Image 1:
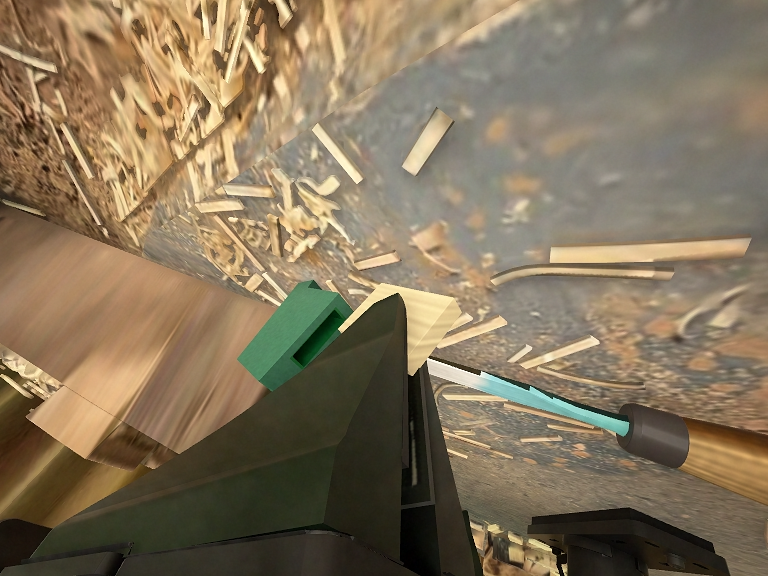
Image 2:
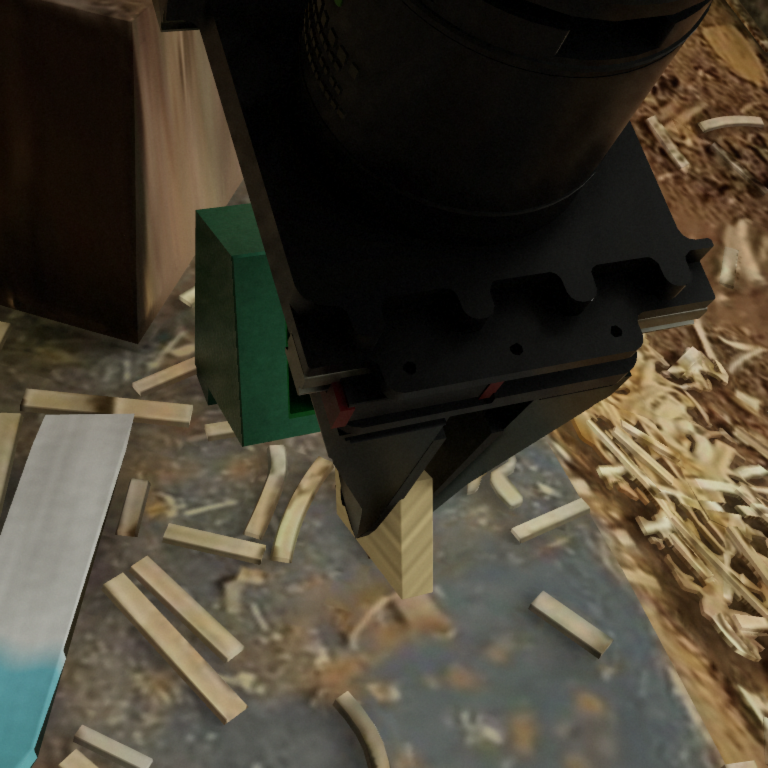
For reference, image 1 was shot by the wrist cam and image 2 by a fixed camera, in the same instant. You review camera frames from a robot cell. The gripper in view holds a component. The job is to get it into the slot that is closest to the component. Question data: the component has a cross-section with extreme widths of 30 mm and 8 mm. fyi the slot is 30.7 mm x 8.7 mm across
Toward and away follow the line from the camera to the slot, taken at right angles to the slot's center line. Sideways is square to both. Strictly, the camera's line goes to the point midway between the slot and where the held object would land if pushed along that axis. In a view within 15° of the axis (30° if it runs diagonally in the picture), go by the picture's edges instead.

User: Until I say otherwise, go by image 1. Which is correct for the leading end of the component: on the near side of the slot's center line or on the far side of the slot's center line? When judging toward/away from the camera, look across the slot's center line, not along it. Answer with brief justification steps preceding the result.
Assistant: Image 1: leading end at [365, 310], slot at [319, 337]
Image 2: leading end at [348, 460], slot at [303, 361]
Let g be the gap along the axis, d the offset away from image 1's camera, and s the offset downward in image 1
s ≈ -18.6 mm
In image 1 it looks 13.7 mm out along the axis: 0.51 g + 0.85 d + 0.1 s = 13.7
In image 2 it looks -6.3 mm across the axis (right is positive): -1.0 d + 0.09 s = -6.3
Solving: g = 22.8 mm, d = 4.6 mm
Answer: far side
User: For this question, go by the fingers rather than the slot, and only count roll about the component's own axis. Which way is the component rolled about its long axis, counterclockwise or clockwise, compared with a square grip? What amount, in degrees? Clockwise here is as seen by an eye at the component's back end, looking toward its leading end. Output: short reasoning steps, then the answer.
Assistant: Across its leading end, its midline runs from [342, 334] to [385, 288]
Square in the fingers, that would run from [342, 334] to [385, 288]
So it's rolled about 0°
Answer: 0°
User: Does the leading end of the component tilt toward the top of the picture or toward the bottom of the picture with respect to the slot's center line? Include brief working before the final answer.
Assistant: Leading end at [365, 310]
30 mm back along its center line: [407, 326]
If it were straight, that would be at [411, 321]
The difference has a component of 6.2 px toward the bottom of the picture
At about 2.63 px/mm, that's 6.2 / 2.63 = 2.4 mm
Its back end leans asin(2.4 / 30) = 5° that way, so its leading end points toward the top of the picture
Answer: up
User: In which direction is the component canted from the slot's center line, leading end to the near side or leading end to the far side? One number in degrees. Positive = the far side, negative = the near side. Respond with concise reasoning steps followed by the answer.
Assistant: Leading end at [365, 310]
30 mm back along its center line: [407, 326]
If it were straight, that would be at [411, 321]
The difference has a component of 2.1 px to the near side
At about 1.82 px/mm, that's 2.1 / 1.82 = 1.2 mm
Its back end leans asin(1.2 / 30) = 2° that way, so its leading end points to the far side
Answer: 2
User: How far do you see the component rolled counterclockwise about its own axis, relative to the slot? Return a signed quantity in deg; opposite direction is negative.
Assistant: 0
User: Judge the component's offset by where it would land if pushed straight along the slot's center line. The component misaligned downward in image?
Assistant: No
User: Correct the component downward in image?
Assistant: Yes
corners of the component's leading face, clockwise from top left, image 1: [381, 282], [389, 294], [347, 340], [337, 328]
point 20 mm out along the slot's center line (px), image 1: [340, 346]
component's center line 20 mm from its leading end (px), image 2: [377, 493]
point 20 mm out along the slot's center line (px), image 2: [329, 394]
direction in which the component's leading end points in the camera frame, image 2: [-0.38, -0.36, 0.86]
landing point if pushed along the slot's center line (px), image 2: [319, 419]
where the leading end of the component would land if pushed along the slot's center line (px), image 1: [338, 304]
